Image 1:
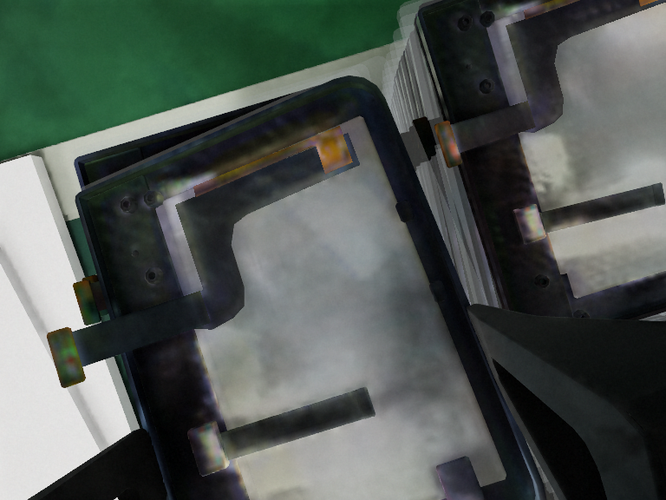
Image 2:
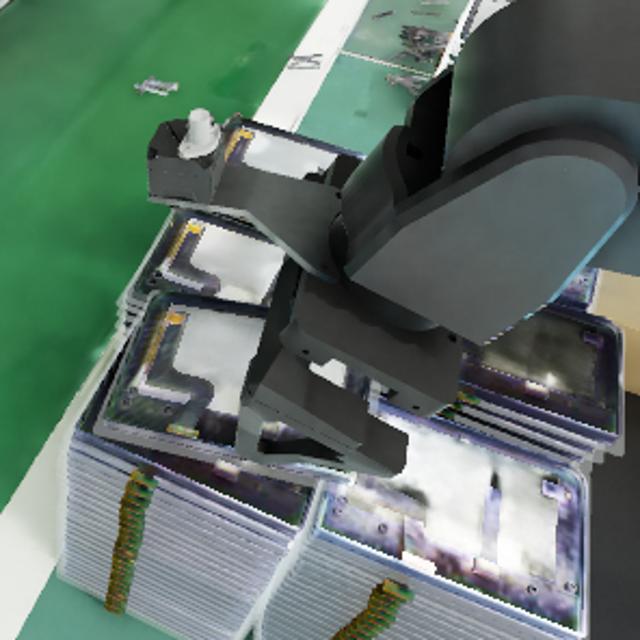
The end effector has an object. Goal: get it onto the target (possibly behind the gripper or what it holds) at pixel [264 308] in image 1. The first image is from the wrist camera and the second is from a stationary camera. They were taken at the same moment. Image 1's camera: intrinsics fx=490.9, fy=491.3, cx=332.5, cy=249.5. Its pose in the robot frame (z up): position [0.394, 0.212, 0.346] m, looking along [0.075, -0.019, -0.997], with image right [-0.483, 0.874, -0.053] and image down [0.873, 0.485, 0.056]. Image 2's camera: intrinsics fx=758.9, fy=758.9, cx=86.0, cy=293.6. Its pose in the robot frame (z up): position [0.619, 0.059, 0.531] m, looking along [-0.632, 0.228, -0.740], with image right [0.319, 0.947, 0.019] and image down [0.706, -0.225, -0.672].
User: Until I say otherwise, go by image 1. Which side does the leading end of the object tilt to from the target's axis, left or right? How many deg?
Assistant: right, 6.7 degrees
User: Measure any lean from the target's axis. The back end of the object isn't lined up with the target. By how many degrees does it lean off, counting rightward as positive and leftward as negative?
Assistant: -6.7°
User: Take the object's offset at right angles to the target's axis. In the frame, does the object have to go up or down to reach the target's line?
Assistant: It has to go up in the frame.
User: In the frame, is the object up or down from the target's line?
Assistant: It's down from the line in the frame.
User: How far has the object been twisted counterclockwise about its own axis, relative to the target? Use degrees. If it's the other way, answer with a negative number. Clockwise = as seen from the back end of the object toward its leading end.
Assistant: 6.2
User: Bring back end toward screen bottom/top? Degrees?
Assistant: Toward screen bottom, 8.1°
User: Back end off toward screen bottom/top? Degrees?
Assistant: Toward screen top, 8.1°
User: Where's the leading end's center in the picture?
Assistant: (297, 339)
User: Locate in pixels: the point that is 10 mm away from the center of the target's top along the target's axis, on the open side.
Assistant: (257, 314)
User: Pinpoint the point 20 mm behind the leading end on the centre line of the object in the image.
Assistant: (277, 348)
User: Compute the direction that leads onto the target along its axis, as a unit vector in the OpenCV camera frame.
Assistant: [0.05, -0.06, 1.00]
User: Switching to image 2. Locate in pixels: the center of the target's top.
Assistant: (214, 408)
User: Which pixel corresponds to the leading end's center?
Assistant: (242, 380)
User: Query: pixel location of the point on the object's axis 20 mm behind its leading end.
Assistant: (242, 356)
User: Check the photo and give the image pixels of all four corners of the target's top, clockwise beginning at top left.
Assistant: (144, 309), (350, 389), (302, 533), (71, 428)
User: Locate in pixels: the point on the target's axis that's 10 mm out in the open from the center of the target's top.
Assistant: (217, 398)
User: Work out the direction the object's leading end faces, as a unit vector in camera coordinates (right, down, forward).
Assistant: [0.16, 0.67, 0.72]
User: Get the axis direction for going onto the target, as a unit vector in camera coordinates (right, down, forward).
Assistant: [-0.02, 0.67, 0.74]
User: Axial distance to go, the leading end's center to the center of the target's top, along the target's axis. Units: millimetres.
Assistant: 18 mm
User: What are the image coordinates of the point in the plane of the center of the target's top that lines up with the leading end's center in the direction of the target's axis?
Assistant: (237, 400)
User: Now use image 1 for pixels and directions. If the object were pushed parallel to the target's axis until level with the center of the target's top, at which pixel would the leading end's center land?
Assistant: (304, 326)
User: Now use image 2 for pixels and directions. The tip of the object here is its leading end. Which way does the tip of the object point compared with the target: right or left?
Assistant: Right
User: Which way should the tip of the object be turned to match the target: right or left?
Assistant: Left
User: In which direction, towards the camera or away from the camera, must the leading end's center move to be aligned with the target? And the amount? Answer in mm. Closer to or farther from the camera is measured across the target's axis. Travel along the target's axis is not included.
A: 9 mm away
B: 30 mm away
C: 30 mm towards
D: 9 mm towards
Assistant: D
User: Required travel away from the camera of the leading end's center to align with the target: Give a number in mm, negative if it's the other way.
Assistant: -9
